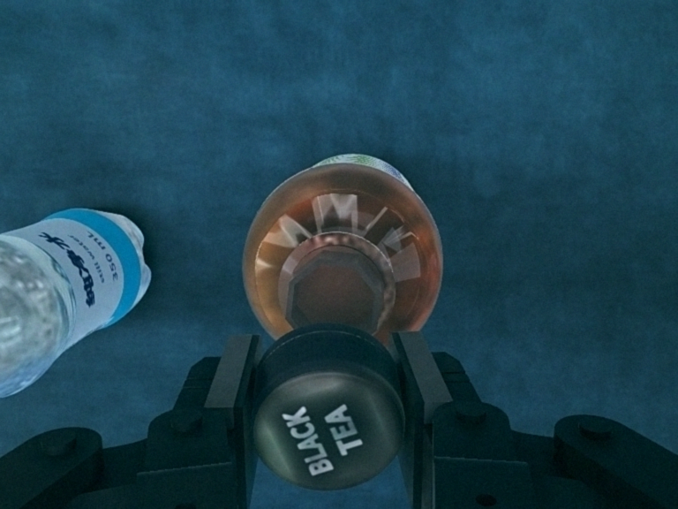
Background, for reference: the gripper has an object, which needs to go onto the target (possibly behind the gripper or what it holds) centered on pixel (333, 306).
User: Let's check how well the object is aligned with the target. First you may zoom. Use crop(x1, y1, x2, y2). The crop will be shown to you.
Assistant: crop(160, 199, 470, 509)
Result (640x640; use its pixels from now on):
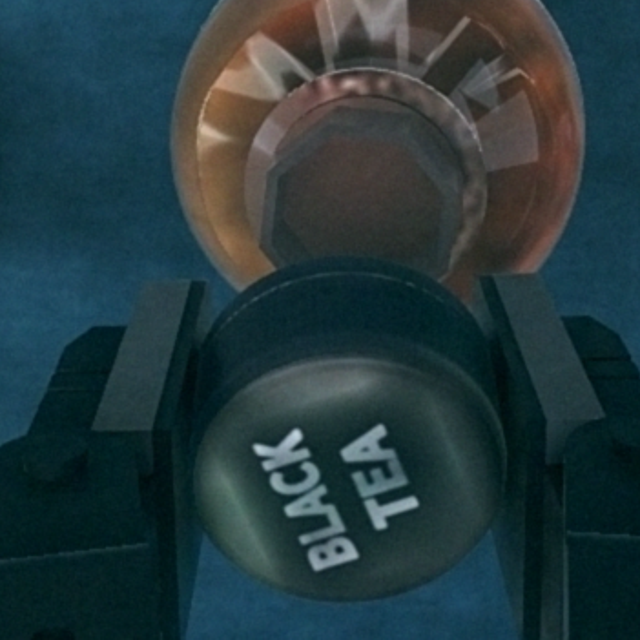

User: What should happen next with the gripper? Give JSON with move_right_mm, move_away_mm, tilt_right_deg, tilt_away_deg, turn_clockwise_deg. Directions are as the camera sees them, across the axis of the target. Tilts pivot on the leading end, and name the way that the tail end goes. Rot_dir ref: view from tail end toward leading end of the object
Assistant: {"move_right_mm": -2.2, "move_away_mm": -9.2, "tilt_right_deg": -7, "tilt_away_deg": -13, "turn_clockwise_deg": 0}
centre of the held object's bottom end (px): (344, 383)
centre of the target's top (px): (357, 221)
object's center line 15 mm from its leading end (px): (348, 478)
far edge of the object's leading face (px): (315, 502)
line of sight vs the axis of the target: 14°
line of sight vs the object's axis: 34°
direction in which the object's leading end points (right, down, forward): [-0.04, -0.40, 0.91]

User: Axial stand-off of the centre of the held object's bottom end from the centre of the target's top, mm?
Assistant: Hard to tell when looking along the axis: roughly 18 to 36 mm. A look from the side would settle it.
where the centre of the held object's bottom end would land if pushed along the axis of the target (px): (360, 297)
